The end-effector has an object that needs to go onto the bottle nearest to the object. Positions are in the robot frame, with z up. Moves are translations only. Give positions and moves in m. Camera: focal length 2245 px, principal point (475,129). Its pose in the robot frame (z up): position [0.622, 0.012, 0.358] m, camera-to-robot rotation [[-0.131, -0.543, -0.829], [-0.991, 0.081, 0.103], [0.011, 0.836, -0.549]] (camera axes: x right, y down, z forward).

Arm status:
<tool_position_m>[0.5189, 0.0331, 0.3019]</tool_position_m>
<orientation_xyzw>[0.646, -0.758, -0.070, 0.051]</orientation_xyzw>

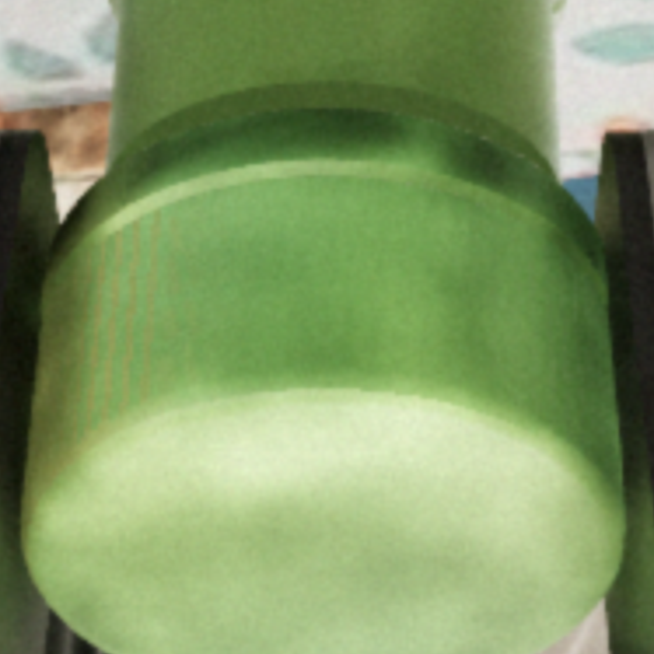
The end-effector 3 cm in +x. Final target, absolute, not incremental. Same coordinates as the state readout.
[0.5489, 0.0331, 0.3019]
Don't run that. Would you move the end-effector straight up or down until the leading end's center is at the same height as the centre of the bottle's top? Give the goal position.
[0.5189, 0.0331, 0.2968]
